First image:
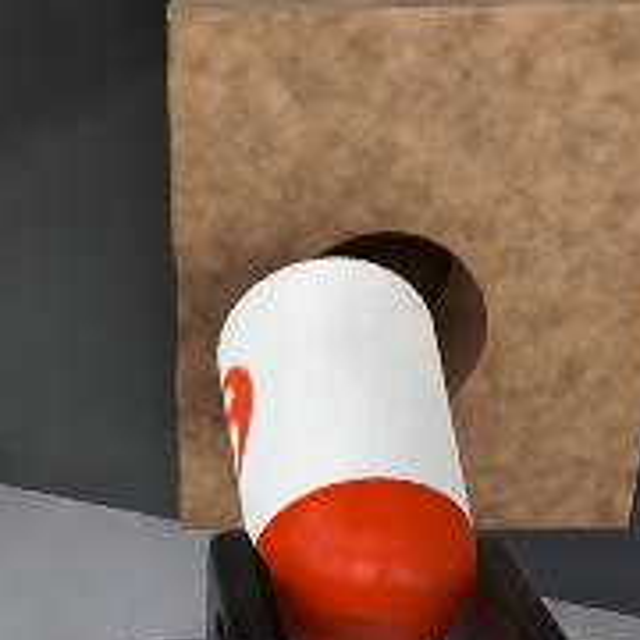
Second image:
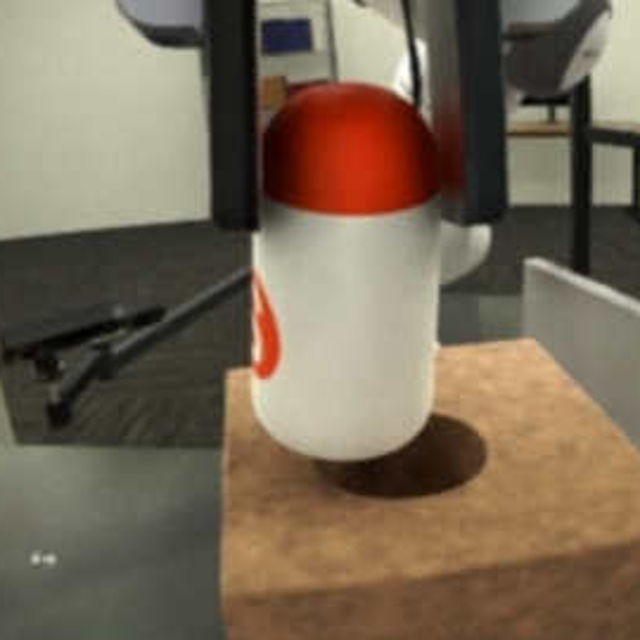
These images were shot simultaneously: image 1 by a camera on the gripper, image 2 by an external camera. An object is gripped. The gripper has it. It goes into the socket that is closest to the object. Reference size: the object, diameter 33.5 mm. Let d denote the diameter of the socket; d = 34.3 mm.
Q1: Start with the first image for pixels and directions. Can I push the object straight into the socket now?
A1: No. Swing the object's back end 15° toward the camera, pivoting on its leading end. Shift the object 0.91 cm right and 0.54 cm away from the camera. Then guide it straight in.
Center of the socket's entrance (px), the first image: [380, 333]
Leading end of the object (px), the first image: [323, 340]
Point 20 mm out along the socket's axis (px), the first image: [395, 384]
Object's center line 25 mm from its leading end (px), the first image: [342, 447]
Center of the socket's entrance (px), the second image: [399, 450]
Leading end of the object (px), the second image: [342, 405]
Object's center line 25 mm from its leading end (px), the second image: [345, 292]
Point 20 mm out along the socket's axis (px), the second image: [396, 353]
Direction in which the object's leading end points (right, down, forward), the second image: [0.03, 0.77, 0.64]
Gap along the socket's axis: 0.94 cm
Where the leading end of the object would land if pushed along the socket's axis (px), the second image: [344, 448]
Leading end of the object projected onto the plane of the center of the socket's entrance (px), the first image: [319, 317]
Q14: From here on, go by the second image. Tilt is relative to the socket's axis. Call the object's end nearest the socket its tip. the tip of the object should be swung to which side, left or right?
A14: right
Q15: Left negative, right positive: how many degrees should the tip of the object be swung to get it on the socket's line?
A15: 5°
